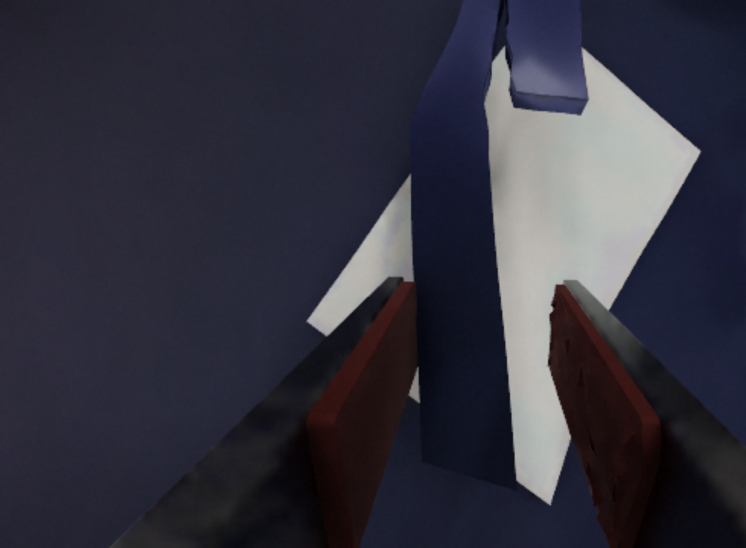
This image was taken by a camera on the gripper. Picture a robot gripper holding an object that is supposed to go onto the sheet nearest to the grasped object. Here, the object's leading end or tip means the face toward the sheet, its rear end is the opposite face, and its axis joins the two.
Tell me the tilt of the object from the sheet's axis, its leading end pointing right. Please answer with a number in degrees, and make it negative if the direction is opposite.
13
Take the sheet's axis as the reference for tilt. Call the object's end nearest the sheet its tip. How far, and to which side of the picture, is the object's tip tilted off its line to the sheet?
13° to the right
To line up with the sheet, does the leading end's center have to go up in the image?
No
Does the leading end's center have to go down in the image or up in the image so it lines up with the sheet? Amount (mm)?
Down, 7 mm
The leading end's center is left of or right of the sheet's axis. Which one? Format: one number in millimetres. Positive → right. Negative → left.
-29
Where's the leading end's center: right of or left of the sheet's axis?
Left
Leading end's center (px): (489, 170)
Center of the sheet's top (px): (538, 234)
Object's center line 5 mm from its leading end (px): (489, 161)
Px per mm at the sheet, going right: 2.4
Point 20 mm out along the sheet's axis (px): (561, 220)
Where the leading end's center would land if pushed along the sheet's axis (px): (466, 211)
